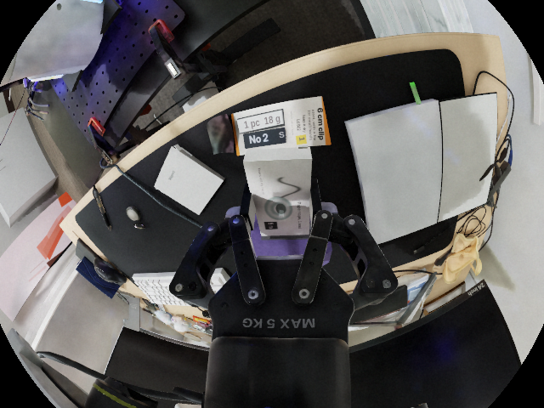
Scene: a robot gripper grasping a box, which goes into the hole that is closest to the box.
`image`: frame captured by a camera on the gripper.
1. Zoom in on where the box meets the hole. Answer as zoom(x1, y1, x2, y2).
zoom(200, 130, 330, 260)
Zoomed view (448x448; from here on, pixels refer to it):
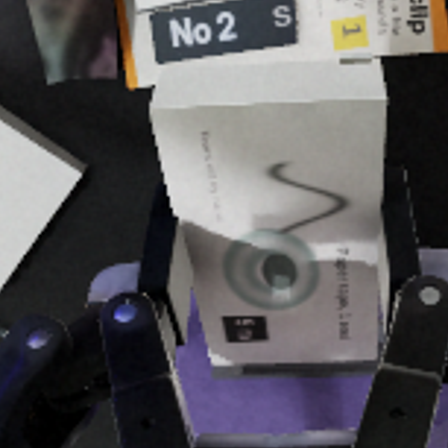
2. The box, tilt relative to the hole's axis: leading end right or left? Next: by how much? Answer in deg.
1° left
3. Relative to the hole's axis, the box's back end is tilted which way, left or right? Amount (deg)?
1° right
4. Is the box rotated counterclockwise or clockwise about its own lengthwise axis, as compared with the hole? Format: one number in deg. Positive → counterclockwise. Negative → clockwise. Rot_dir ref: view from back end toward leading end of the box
1
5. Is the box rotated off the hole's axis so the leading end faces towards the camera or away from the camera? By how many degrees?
1° towards
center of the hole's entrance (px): (310, 349)
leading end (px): (294, 342)
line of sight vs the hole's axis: 34°
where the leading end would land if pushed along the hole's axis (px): (295, 355)
